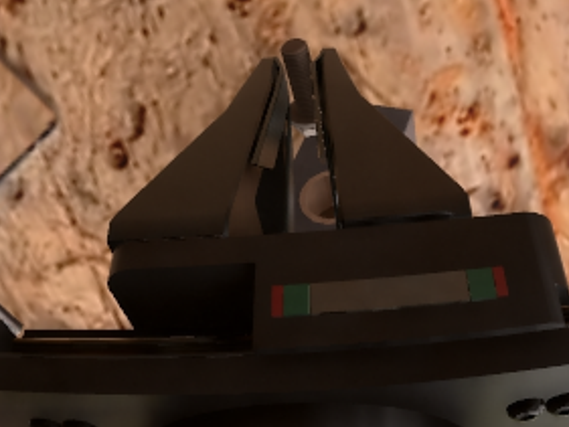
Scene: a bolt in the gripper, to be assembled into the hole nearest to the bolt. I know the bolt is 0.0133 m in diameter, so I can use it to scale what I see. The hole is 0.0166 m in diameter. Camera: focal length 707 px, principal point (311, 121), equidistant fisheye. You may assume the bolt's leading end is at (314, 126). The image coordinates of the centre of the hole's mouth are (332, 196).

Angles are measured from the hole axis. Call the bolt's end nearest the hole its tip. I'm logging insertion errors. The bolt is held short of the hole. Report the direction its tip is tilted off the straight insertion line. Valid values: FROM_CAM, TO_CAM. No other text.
TO_CAM
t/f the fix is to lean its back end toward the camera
true
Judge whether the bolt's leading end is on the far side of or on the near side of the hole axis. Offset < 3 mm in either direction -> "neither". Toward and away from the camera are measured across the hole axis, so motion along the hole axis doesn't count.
neither
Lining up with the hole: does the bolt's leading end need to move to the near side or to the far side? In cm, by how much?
Near side, 0.1 cm
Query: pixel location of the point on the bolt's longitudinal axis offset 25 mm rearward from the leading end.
(294, 49)
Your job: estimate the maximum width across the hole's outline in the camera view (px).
55 px
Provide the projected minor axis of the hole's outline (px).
43 px
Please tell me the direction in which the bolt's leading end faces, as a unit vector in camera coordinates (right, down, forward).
[0.20, 0.76, 0.61]
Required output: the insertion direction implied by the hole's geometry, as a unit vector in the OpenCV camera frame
[0.17, 0.67, 0.72]
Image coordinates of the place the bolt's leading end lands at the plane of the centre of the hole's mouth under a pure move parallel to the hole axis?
(331, 194)
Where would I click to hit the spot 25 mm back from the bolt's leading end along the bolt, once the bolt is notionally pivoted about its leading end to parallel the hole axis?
(297, 57)
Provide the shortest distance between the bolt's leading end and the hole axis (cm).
0.1 cm
